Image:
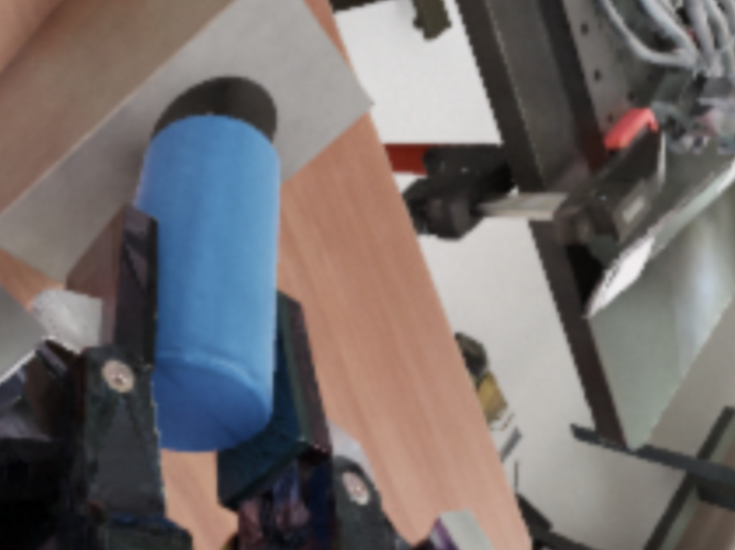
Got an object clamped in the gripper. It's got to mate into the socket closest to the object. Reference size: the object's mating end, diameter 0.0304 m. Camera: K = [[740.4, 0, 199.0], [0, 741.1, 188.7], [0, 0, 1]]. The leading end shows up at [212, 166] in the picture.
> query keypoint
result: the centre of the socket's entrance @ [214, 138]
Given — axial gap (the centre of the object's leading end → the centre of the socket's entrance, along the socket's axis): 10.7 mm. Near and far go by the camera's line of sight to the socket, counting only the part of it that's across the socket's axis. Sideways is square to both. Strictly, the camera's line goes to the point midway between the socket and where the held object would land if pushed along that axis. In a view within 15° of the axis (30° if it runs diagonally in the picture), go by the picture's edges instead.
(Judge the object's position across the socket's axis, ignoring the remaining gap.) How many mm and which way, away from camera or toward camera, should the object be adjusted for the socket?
2.9 mm away from the camera.

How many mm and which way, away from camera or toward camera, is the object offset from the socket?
2.9 mm toward the camera.

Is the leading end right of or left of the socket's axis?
Left

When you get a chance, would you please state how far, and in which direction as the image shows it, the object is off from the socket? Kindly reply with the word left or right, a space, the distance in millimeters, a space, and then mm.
left 4.2 mm

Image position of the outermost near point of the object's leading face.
[181, 116]

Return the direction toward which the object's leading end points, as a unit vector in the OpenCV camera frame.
[0.09, -0.67, 0.73]

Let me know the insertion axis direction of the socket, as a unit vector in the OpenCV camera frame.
[-0.38, -0.58, 0.72]
